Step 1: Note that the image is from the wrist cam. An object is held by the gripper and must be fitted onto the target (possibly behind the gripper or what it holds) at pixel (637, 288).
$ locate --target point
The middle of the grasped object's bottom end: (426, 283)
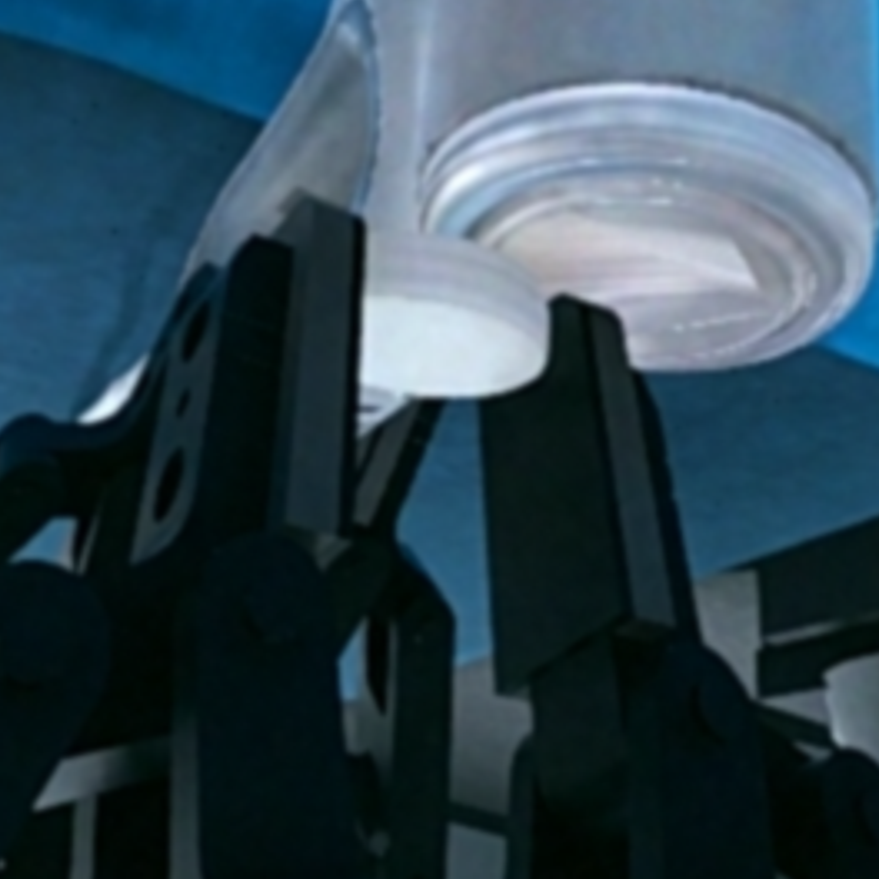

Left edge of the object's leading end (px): (315, 272)
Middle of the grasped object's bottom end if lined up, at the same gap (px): (636, 316)
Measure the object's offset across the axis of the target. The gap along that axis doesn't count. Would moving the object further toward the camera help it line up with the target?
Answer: No
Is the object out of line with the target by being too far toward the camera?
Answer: Yes
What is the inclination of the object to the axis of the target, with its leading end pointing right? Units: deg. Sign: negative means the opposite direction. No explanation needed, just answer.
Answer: -2
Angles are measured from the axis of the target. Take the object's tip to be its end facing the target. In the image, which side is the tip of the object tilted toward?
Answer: Left
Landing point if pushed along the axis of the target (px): (431, 255)
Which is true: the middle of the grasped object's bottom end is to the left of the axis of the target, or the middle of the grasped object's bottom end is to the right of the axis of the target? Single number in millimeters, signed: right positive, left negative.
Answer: -25.5
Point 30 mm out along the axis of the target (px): (631, 552)
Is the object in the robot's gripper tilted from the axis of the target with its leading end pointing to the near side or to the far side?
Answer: Near side
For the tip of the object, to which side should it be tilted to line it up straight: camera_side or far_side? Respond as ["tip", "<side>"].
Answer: ["tip", "far_side"]
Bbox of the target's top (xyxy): [476, 198, 804, 363]
